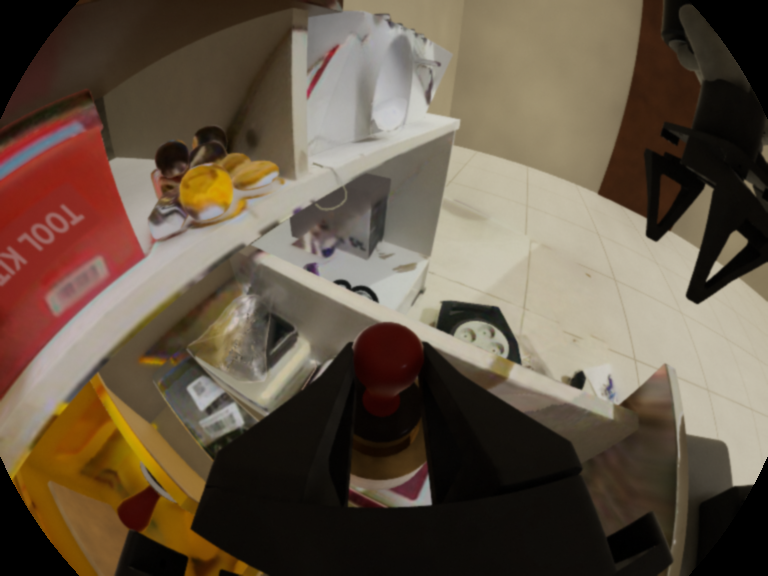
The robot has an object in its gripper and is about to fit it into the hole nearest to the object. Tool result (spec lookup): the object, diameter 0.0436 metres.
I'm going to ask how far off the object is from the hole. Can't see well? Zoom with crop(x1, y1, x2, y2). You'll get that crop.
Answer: crop(260, 300, 460, 500)
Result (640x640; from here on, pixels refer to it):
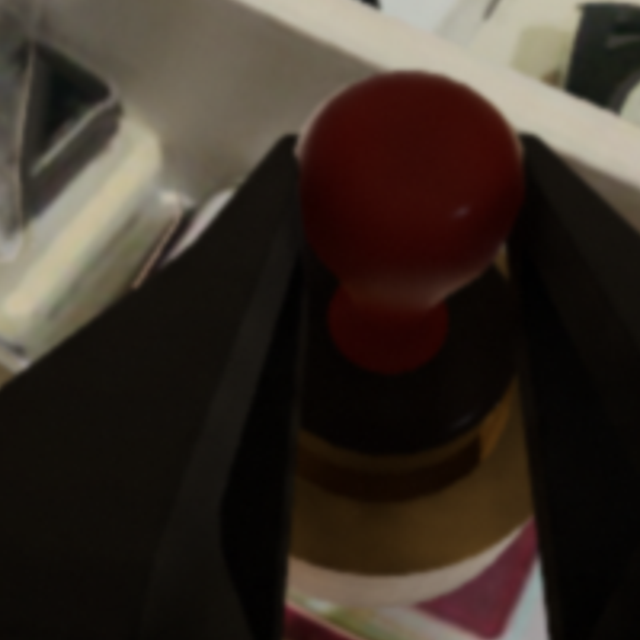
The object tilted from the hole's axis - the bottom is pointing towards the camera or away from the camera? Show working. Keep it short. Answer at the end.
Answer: Bottom at [382, 353]
50 mm back along its center line: [403, 221]
If it were straight, that would be at [404, 199]
The difference has a component of 21.7 px towards the camera
At about 6.48 px/mm, that's 21.7 / 6.48 = 3.3 mm
Its upper end leans asin(3.3 / 50) = 4° that way, so its bottom points away from the camera
Final answer: Away
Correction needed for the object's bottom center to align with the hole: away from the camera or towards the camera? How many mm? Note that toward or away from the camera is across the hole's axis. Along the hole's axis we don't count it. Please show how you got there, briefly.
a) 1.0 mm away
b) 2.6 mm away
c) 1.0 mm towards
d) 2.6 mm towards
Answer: Bottom at [382, 353], hole at [380, 378]
Gap along the axis ≈ 5.2 mm
Pushed straight in, it lands at [381, 364]
Its miss has a component of 13.1 px away from the camera
Scale that way ≈ 5.05 px/mm
Offset = 13.1 / 5.05 = 2.6 mm
Final answer: d
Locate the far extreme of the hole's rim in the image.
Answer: [396, 266]
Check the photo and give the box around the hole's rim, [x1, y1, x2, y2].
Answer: [247, 265, 512, 502]
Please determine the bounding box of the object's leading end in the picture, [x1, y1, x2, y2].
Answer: [256, 243, 508, 473]
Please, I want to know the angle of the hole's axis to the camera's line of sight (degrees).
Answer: 22°
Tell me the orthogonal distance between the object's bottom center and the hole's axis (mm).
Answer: 2.6 mm
